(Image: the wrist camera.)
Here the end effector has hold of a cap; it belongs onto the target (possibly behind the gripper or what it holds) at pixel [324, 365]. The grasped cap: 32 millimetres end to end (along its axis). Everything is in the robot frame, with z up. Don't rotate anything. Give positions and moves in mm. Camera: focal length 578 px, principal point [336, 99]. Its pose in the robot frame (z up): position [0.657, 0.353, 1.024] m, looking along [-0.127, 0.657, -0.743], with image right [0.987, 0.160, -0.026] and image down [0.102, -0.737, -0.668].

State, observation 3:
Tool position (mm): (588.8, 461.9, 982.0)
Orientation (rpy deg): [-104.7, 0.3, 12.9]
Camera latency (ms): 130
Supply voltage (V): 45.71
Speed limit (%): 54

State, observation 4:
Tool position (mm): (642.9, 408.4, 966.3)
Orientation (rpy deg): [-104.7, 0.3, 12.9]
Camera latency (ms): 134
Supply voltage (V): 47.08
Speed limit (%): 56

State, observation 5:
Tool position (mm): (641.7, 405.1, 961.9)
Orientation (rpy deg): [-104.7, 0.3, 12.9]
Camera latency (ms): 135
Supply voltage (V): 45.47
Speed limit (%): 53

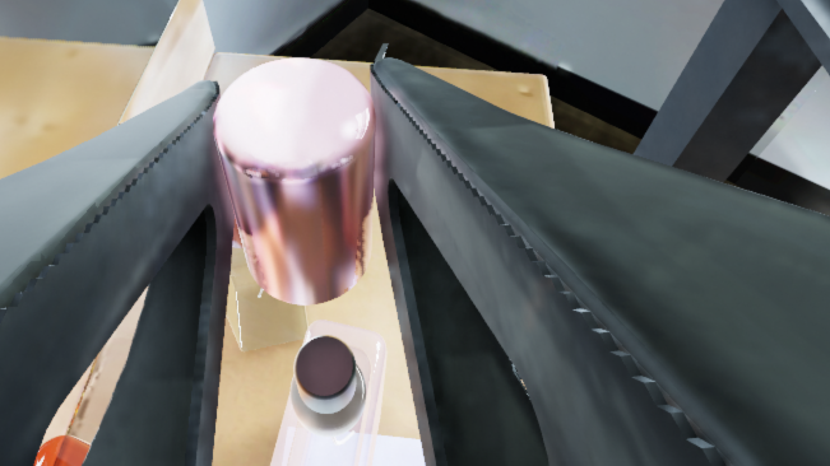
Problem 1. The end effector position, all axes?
(641.7, 405.1, 961.9)
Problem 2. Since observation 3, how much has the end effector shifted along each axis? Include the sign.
(52.9, -56.8, -20.1)
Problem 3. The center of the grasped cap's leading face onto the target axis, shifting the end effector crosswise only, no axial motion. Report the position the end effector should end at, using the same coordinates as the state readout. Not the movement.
(644.0, 398.1, 961.9)
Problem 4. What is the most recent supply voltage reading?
45.47 V
